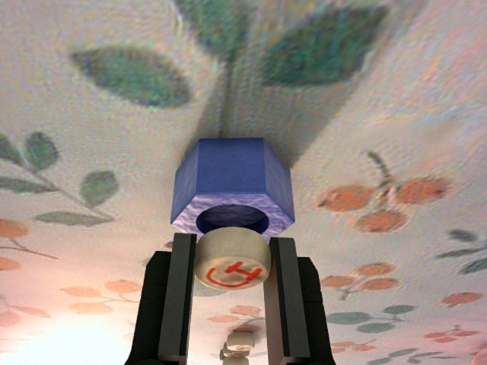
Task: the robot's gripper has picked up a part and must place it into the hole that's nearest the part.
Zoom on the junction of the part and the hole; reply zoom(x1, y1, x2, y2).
zoom(170, 150, 310, 290)
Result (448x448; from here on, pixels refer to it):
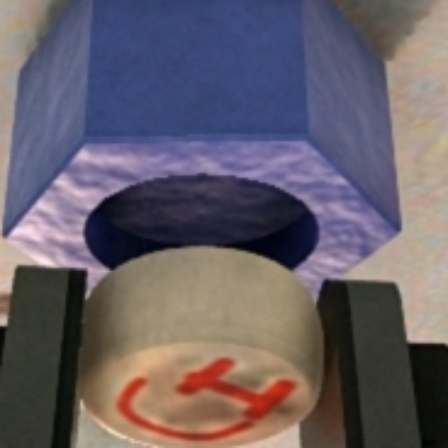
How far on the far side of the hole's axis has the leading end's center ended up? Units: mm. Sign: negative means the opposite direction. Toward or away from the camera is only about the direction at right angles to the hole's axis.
-4.5
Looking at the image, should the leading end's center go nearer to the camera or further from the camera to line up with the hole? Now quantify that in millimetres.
4.5 mm further
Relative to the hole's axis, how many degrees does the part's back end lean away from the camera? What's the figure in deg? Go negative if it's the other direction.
-6
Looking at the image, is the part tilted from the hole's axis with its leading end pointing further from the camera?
yes
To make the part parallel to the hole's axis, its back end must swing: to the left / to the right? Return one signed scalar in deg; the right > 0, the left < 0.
-1
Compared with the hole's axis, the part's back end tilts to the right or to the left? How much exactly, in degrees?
1 deg right
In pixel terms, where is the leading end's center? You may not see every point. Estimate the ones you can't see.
(199, 309)
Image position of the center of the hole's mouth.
(201, 237)
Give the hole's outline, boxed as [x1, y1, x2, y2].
[84, 174, 319, 291]
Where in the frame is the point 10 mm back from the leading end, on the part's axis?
(200, 398)
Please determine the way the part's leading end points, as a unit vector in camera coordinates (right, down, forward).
[-0.03, -0.75, 0.67]
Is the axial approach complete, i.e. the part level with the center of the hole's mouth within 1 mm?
no
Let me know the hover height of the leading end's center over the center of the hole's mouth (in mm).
10.8
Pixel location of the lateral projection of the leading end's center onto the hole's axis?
(201, 328)
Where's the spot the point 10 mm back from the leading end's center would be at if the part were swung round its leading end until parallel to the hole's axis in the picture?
(199, 403)
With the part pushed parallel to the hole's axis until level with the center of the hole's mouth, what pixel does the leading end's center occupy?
(200, 216)
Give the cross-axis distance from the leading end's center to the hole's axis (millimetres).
4.5
